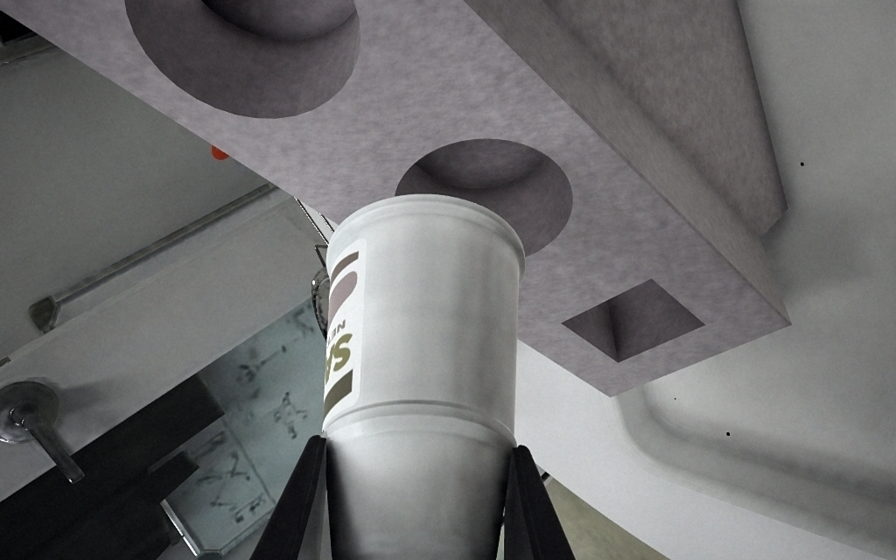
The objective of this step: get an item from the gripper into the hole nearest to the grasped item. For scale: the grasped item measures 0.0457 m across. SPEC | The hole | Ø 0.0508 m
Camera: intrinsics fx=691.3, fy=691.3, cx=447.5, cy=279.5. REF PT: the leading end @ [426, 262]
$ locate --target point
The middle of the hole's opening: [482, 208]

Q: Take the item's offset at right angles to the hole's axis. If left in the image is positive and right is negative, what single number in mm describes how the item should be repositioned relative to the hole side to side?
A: -14.6 mm

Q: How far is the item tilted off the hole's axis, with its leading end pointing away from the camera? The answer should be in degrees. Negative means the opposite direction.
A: -1

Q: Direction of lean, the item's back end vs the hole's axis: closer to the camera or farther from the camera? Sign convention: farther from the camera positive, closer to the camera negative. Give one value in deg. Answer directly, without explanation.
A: 1

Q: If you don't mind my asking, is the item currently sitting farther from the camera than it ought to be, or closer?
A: closer

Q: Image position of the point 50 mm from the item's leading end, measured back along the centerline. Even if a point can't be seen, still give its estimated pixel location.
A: [420, 468]

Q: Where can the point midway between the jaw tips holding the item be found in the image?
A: [424, 464]

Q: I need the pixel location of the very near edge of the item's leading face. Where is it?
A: [421, 192]

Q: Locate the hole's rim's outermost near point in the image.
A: [485, 138]

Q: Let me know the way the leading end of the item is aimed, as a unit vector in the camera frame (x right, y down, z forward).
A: [0.00, -0.79, 0.61]

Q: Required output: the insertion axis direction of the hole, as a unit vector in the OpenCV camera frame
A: [0.00, -0.78, 0.63]

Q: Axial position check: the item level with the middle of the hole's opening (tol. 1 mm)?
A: no

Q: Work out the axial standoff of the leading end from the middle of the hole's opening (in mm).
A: 35.4 mm

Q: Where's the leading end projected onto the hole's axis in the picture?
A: [487, 308]

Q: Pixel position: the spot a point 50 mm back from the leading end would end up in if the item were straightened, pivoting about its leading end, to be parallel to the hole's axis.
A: [420, 466]
